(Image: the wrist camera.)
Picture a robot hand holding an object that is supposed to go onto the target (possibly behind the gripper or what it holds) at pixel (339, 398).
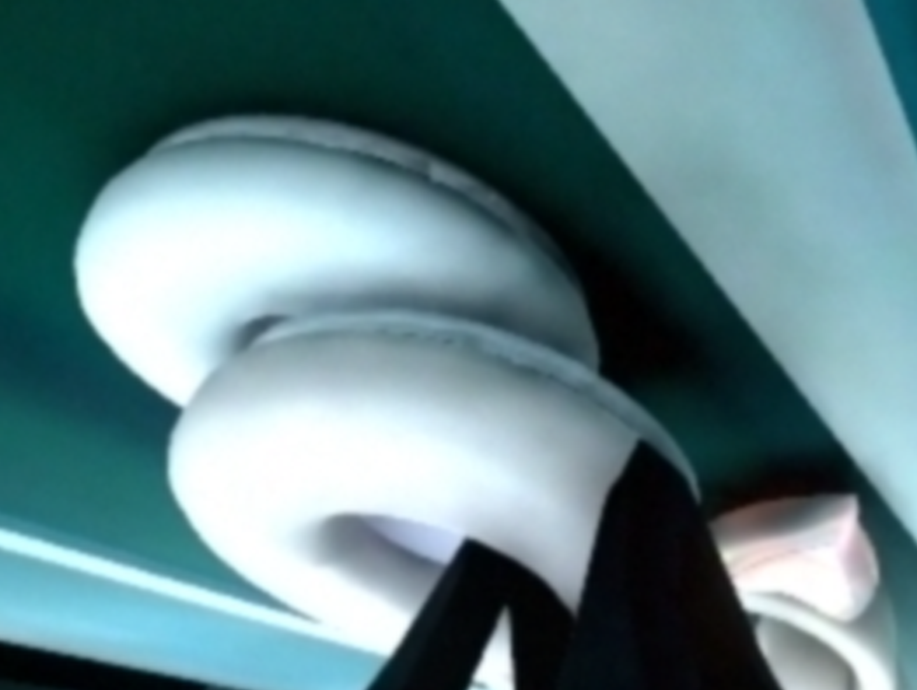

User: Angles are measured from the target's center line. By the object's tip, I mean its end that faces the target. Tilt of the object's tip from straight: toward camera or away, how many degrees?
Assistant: Away, 7°

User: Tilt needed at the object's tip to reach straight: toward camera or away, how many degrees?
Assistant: Toward, 7°

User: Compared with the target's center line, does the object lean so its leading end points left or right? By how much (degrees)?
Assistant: Right, 7 deg

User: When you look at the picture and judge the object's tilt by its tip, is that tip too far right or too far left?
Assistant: The tip is too far right.

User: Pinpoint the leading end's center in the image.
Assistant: (472, 473)

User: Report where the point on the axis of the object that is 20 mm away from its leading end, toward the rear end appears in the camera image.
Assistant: (441, 564)

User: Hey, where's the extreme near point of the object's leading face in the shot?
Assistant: (532, 336)

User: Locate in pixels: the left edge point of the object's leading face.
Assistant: (237, 390)

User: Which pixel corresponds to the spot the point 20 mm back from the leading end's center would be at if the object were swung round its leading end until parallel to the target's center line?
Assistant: (453, 572)

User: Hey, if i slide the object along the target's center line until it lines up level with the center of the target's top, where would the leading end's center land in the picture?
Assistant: (481, 422)
